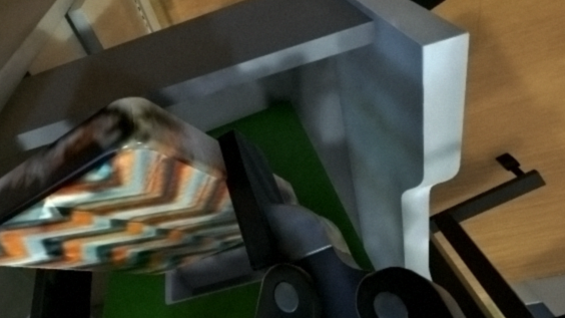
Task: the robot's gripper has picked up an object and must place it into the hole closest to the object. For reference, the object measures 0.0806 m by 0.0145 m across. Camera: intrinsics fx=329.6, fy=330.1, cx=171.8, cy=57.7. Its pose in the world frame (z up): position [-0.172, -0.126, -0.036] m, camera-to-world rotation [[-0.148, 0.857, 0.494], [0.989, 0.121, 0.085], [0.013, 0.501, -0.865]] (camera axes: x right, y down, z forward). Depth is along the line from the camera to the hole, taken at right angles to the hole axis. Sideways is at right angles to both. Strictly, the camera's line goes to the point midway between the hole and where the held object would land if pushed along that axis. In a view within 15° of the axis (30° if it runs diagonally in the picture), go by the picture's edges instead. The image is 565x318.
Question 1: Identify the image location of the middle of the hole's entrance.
(243, 264)

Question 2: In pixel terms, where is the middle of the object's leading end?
(223, 231)

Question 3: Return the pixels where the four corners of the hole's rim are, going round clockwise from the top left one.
(171, 267), (318, 225), (332, 260), (171, 302)

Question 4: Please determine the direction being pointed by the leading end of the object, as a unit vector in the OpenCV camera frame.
[0.60, 0.46, 0.65]

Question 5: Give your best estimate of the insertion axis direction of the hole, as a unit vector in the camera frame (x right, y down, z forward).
[0.46, 0.76, 0.45]

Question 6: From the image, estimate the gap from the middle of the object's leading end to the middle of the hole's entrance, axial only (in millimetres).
28.5

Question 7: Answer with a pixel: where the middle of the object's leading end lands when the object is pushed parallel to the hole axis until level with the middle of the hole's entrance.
(245, 261)

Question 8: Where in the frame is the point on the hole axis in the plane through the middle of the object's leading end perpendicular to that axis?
(221, 235)

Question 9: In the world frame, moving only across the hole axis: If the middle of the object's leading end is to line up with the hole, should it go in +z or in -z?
+z

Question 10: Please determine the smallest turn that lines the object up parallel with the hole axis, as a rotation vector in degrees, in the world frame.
[11, -15, -12]

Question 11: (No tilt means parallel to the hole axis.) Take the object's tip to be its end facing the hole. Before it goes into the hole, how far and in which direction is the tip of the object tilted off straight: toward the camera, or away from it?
12° away from the camera

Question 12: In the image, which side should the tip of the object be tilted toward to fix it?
Left

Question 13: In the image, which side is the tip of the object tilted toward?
Right

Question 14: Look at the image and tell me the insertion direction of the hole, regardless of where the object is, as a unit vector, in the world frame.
[0.81, 0.59, 0.00]

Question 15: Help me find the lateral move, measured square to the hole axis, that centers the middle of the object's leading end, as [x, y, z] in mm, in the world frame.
[0.6, -0.8, 1.3]

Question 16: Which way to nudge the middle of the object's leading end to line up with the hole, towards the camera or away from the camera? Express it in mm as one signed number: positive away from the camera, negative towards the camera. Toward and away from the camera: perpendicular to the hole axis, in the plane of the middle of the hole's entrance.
-0.7
